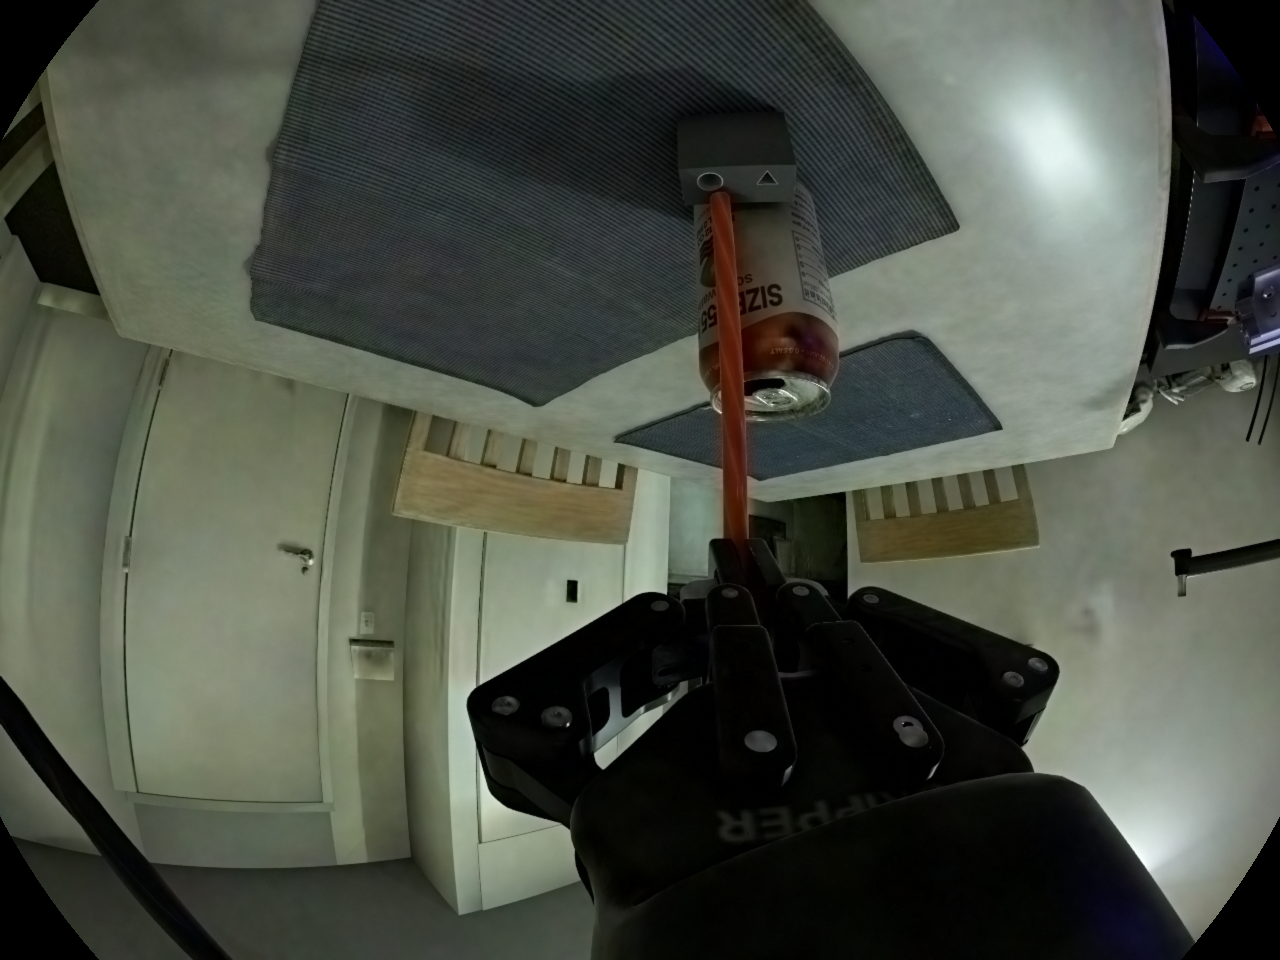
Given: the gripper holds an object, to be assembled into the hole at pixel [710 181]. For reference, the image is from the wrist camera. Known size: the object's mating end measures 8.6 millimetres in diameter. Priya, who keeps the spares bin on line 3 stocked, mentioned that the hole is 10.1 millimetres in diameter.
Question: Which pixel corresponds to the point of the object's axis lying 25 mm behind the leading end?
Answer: (723, 241)

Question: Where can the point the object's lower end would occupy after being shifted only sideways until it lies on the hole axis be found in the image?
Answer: (710, 184)

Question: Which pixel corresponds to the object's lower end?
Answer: (719, 197)

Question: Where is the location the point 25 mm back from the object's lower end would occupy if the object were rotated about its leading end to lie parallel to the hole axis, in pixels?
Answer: (722, 238)

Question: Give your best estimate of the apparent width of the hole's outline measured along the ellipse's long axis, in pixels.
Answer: 24

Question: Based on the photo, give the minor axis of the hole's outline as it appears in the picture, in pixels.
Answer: 16

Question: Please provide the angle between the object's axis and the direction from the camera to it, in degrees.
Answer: 49.1

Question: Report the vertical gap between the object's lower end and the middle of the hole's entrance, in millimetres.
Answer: 2.0

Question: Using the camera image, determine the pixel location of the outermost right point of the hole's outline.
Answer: (721, 181)

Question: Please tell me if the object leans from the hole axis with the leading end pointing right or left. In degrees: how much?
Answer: 0.6 deg left

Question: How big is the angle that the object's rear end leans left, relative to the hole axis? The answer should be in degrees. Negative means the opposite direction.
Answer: -0.6

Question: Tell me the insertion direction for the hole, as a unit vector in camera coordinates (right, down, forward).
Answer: [0.03, -0.97, 0.22]

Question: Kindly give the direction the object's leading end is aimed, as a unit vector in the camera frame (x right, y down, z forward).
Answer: [0.01, -0.99, 0.15]

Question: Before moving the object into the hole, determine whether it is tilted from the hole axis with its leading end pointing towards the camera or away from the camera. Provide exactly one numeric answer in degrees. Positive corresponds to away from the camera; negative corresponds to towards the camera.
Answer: -4.5

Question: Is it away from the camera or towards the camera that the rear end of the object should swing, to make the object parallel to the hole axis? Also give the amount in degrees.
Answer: 4.5 deg towards

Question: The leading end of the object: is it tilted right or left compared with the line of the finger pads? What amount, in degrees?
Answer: 0.0 deg

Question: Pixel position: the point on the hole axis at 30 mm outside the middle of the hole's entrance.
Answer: (713, 231)

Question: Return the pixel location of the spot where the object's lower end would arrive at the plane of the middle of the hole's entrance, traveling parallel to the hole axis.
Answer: (719, 194)

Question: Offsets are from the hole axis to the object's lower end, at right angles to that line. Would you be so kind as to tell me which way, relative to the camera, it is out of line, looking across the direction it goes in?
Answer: Away from the camera

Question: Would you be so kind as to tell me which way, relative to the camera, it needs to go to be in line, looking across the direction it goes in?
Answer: Toward the camera

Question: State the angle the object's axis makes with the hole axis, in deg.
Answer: 4.5
